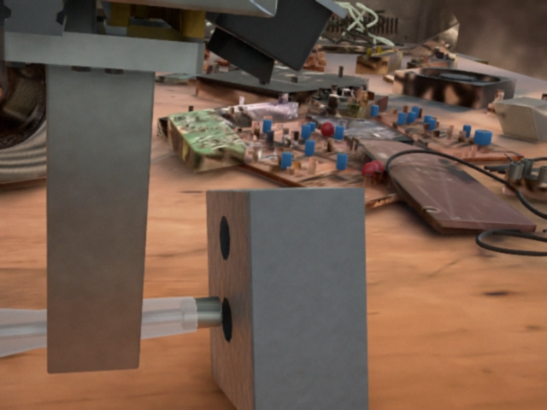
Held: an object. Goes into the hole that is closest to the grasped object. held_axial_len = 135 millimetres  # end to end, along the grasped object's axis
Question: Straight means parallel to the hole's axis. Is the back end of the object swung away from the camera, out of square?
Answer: Yes
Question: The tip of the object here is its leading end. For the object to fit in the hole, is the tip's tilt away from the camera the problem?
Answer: No
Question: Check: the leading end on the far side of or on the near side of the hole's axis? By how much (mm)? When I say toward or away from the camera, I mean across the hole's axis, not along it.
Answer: 3.7 mm to the near side
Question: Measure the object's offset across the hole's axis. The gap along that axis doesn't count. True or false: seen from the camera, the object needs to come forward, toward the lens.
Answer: False
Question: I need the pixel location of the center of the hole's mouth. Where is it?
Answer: (226, 319)
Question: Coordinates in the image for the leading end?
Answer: (219, 311)
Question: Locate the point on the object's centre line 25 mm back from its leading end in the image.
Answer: (130, 320)
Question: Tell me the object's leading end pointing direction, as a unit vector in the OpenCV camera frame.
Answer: [0.96, -0.05, 0.27]
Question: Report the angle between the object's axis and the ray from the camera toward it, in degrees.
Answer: 80
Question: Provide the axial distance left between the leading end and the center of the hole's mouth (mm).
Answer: 2.7
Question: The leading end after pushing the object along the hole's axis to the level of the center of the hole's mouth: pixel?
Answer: (229, 310)
